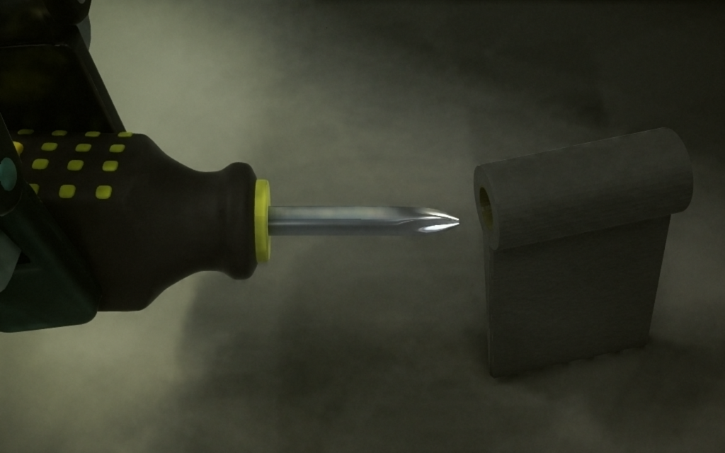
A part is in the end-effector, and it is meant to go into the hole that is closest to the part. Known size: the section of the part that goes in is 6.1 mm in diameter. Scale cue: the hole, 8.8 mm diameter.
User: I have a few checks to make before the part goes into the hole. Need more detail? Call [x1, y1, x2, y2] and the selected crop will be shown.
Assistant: [330, 110, 570, 350]
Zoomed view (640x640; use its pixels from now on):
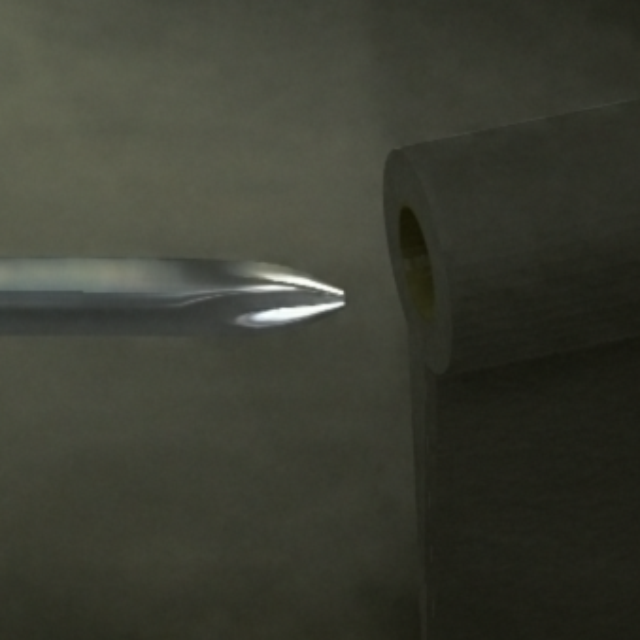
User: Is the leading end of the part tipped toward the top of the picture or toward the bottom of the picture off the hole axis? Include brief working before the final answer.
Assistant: Leading end at [343, 299]
20 mm back along its center line: [84, 297]
If it were straight, that would be at [90, 351]
The difference has a component of 54.1 px toward the top of the picture
At about 13.07 px/mm, that's 54.1 / 13.07 = 4.1 mm
Its tail end leans asin(4.1 / 20) = 12° that way, so its leading end points toward the bottom of the picture
Final answer: down
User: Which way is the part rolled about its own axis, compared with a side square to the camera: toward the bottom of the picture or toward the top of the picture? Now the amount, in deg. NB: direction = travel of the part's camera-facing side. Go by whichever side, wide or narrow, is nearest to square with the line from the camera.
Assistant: 27 deg down
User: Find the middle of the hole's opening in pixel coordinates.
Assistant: [416, 261]
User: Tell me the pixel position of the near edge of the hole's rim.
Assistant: [429, 258]
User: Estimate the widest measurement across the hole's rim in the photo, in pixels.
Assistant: 115
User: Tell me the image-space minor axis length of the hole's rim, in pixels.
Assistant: 26
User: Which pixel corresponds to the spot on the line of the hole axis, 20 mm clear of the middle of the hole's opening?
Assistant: [163, 313]
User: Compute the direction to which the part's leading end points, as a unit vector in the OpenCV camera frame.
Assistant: [1.00, 0.01, 0.06]
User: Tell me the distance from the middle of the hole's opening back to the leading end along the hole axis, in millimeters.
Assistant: 6.1
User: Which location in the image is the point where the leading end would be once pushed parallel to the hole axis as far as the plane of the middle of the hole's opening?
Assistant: [419, 283]
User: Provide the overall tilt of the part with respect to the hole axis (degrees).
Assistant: 12
